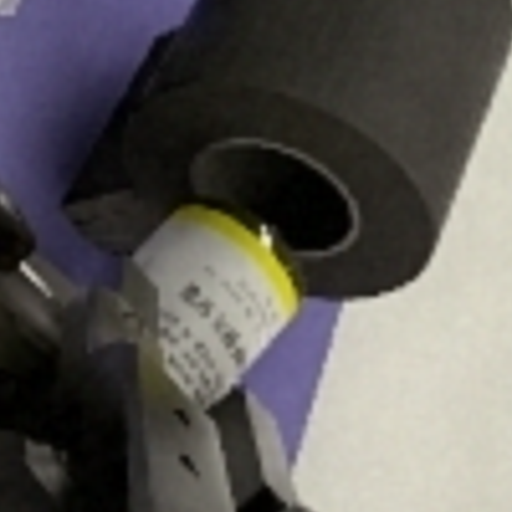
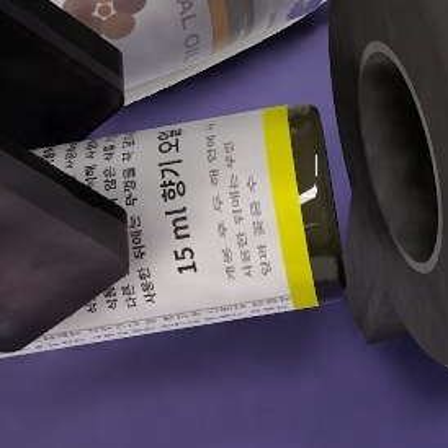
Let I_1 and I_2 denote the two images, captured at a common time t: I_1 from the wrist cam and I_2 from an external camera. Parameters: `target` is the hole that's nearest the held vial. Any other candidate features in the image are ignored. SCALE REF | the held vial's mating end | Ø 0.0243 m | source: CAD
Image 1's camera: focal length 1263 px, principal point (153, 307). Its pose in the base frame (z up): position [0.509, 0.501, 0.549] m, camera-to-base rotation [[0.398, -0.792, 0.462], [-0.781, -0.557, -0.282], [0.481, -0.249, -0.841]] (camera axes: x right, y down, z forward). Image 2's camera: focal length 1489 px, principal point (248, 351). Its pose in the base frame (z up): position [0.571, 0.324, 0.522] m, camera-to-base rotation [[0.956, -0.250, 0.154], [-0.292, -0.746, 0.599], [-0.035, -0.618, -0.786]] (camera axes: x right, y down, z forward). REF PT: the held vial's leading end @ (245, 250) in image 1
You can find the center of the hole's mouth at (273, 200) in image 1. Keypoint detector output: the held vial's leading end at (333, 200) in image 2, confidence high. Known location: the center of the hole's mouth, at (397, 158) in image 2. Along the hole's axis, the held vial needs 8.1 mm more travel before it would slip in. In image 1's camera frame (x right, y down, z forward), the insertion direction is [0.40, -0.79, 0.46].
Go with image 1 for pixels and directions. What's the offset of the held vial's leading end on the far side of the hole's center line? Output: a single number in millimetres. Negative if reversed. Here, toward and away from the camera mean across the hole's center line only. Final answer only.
3.6

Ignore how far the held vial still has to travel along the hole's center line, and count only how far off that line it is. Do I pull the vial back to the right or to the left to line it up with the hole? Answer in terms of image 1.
right

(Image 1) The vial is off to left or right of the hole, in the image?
Left
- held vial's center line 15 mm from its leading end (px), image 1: (186, 316)
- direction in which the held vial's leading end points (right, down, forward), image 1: [0.62, -0.67, 0.40]
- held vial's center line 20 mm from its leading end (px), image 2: (167, 227)
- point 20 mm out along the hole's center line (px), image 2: (234, 198)
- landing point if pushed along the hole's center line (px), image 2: (398, 184)
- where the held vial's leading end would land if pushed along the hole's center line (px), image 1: (264, 210)

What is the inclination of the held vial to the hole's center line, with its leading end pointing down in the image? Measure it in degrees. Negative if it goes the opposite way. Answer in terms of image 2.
4
